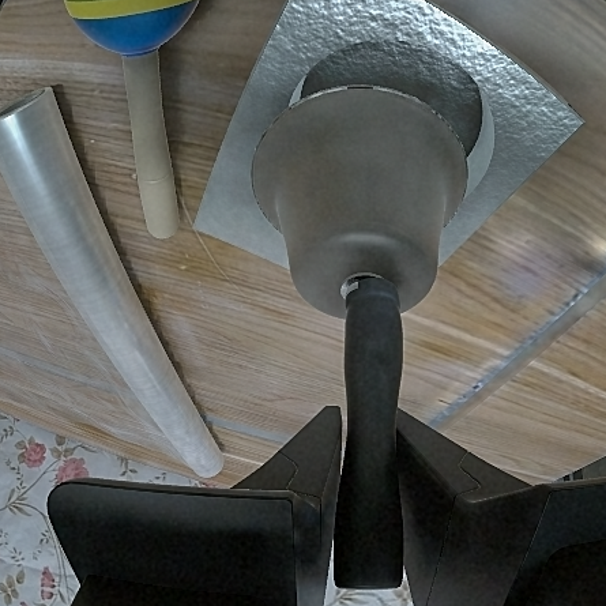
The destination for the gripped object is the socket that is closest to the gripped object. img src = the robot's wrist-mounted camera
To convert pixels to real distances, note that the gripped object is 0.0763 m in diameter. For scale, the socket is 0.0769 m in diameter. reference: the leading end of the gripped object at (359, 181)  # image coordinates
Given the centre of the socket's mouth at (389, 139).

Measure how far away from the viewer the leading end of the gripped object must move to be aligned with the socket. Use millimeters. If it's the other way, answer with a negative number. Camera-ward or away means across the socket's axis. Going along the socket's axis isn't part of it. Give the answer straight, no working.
-11.4
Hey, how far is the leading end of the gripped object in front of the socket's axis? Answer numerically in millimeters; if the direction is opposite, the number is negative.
-11.4
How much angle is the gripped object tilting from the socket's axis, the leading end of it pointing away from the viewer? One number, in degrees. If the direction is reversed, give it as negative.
-5.3
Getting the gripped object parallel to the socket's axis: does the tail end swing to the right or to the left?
left
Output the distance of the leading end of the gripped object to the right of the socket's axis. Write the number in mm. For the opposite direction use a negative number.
-8.7
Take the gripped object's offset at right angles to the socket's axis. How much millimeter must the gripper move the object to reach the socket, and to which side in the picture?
8.7 mm to the right
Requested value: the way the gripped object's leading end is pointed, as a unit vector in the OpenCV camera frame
[0.03, -0.88, 0.48]
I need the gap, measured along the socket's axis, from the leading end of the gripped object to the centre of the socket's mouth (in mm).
15.0 mm
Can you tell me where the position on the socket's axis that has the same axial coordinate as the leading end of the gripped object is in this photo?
(388, 156)
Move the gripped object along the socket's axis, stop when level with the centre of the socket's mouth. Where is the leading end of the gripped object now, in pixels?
(363, 162)
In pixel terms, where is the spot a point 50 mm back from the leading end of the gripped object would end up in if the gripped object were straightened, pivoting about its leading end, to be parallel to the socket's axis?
(343, 274)
